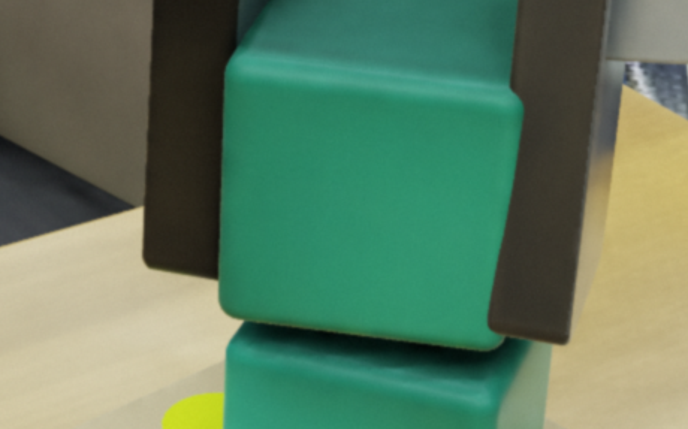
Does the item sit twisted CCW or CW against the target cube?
It sits twisted 9° CCW.
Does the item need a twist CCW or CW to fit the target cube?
It needs a 9° twist CW.
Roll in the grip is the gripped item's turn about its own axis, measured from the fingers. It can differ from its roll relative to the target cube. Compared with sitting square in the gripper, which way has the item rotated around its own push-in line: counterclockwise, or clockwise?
It has rotated counterclockwise, by 5 degrees.
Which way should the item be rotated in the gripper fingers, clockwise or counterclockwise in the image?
Clockwise
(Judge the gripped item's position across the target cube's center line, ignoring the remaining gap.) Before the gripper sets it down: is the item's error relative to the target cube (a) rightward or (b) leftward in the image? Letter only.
b
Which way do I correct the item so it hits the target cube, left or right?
right
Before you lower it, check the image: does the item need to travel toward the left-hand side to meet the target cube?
No
